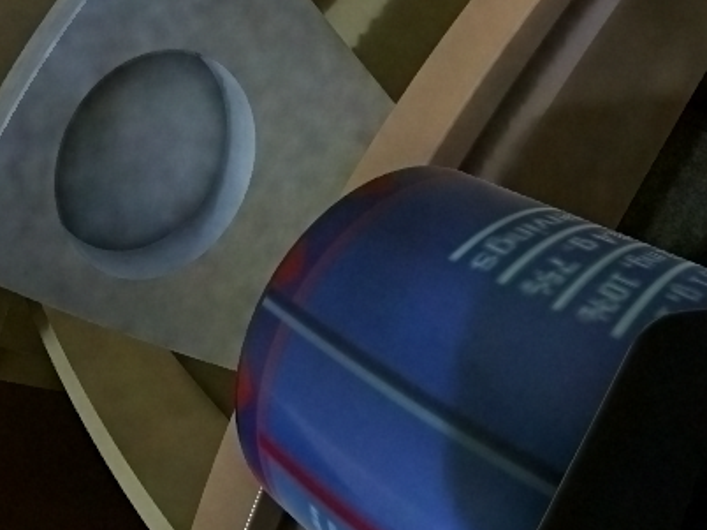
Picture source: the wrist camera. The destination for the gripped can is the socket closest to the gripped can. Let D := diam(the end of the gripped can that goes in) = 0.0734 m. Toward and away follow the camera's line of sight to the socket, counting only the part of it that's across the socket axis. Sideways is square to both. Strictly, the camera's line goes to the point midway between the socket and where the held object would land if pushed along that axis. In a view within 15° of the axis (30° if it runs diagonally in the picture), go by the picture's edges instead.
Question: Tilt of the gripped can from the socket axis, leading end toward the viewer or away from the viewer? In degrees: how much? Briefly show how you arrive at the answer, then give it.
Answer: Leading end at (390, 349)
30 mm back along its center line: (513, 422)
If it were straight, that would be at (512, 430)
The difference has a component of 2.6 px toward the viewer
At about 1.92 px/mm, that's 2.6 / 1.92 = 1.4 mm
Its back end leans asin(1.4 / 30) = 3° that way, so its leading end points away from the viewer
Final answer: away, 3°

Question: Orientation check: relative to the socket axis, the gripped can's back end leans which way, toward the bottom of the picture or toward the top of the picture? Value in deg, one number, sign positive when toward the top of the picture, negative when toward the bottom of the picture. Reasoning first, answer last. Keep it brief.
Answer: Leading end at (390, 349)
30 mm back along its center line: (513, 422)
If it were straight, that would be at (512, 430)
The difference has a component of 6.8 px toward the top of the picture
At about 5.69 px/mm, that's 6.8 / 5.69 = 1.2 mm
Its back end leans asin(1.2 / 30) = 2° that way, so its leading end points toward the bottom of the picture
Final answer: +2

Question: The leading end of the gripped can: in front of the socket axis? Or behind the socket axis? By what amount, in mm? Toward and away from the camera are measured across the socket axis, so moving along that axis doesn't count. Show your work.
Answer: Leading end at (390, 349), socket at (160, 169)
Gap along the axis ≈ 112.8 mm
Pushed straight in, it lands at (162, 167)
Its miss has a component of 0.5 px away from the viewer
Scale that way ≈ 2.61 px/mm
Offset = 0.5 / 2.61 = 0.2 mm
Final answer: behind, 0.2 mm

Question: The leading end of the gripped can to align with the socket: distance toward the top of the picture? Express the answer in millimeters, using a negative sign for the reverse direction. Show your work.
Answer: Leading end at (390, 349), socket at (160, 169)
Gap along the axis ≈ 112.8 mm
Pushed straight in, it lands at (162, 167)
Its miss has a component of 2.4 px toward the top of the picture
Scale that way ≈ 3.21 px/mm
Offset = 2.4 / 3.21 = 0.7 mm
Final answer: -0.7
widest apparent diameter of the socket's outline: 239 px
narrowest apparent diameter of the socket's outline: 189 px
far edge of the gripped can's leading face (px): (461, 398)
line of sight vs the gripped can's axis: 54°
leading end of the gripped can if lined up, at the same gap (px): (388, 352)
